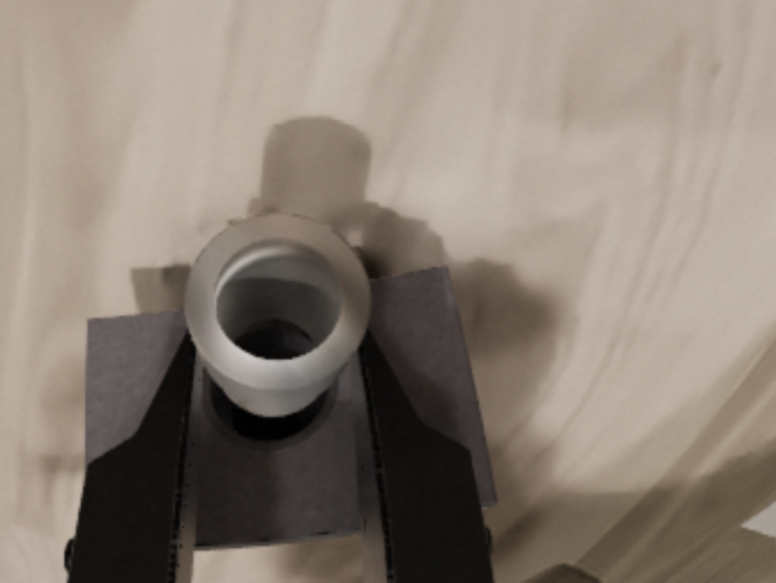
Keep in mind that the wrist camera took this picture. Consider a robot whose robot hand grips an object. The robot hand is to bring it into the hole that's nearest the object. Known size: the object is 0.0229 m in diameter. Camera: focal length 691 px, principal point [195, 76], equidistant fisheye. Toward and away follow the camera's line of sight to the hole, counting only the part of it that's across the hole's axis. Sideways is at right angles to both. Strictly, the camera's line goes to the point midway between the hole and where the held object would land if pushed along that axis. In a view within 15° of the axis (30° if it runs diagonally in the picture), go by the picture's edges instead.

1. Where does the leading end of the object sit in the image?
[273, 360]
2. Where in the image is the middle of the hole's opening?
[268, 383]
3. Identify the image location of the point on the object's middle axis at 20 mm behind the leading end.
[275, 336]
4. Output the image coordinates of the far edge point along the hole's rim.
[244, 333]
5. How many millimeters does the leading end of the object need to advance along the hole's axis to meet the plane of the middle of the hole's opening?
15.4 mm
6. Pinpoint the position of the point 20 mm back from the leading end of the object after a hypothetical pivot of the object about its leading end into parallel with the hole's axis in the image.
[256, 324]
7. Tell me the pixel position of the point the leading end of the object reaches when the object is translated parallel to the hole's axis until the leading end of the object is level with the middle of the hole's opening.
[282, 381]
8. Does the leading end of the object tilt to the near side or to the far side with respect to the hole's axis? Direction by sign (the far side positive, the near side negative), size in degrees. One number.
9
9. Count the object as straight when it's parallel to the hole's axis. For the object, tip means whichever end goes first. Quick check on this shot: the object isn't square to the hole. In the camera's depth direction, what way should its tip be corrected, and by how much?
Toward the camera, 9°
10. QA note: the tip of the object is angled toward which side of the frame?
Left
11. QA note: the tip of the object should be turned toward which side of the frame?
Right
